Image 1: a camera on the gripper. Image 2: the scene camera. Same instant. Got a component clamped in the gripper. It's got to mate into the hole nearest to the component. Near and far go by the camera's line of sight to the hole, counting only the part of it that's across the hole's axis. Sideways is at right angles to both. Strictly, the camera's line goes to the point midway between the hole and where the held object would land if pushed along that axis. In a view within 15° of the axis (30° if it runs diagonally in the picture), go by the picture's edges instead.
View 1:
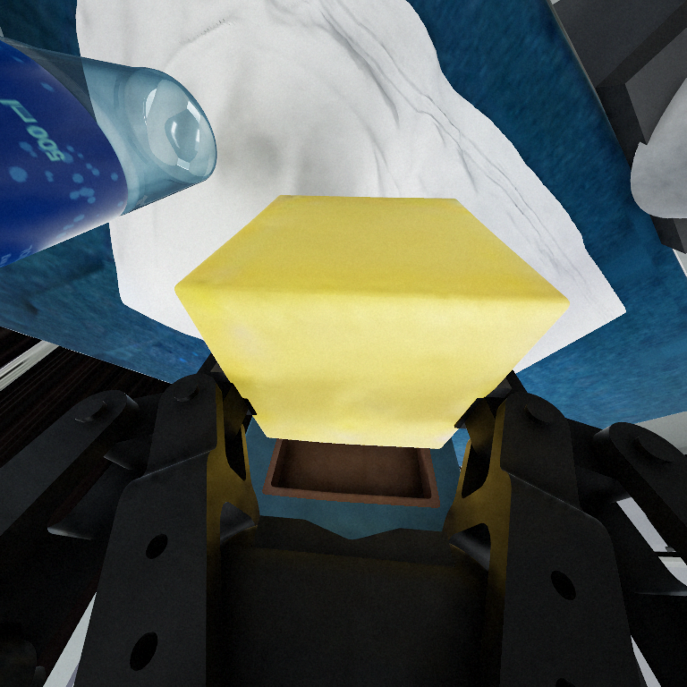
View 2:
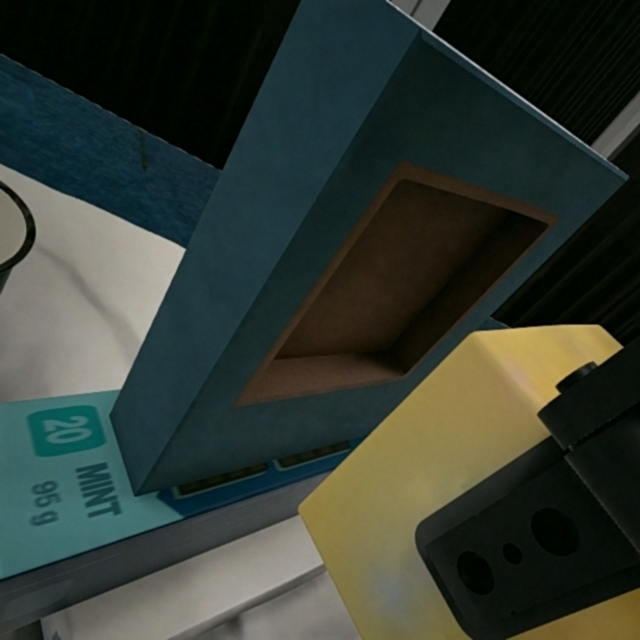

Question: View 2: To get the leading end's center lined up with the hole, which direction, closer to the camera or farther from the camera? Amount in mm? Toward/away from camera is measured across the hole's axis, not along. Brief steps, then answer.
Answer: View 2: leading end at (452, 410), hole at (404, 308)
View 1: leading end at (354, 374), hole at (353, 417)
Let g be the gap along the axis, d the offset away from view 2's camera, and s the offset to the right in view 2
s ≈ -6.5 mm
In view 2 it looks 30.1 mm out along the axis: 0.91 g + 0.41 d + 0.01 s = 30.1
In view 1 it looks -0.2 mm across the axis (right is positive): -0.88 d - 0.48 s = -0.2
Solving: g = 31.4 mm, d = 3.8 mm
Final answer: closer, 3.8 mm
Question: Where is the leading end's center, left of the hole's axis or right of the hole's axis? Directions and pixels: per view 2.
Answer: left
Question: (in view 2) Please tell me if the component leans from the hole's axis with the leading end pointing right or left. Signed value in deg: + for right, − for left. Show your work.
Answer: Leading end at (452, 410)
50 mm back along its center line: (590, 596)
If it were straight, that would be at (590, 596)
The difference has a component of 0.4 px right
At about 4.57 px/mm, that's 0.4 / 4.57 = 0.1 mm
Its rear end leans asin(0.1 / 50) = 0° that way
Final answer: 0
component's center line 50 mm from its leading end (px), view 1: (359, 288)
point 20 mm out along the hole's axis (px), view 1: (354, 399)
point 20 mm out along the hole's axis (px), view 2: (444, 360)
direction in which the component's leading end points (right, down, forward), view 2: [-0.47, -0.73, 0.49]
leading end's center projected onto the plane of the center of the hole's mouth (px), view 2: (389, 325)
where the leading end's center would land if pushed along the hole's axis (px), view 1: (353, 405)
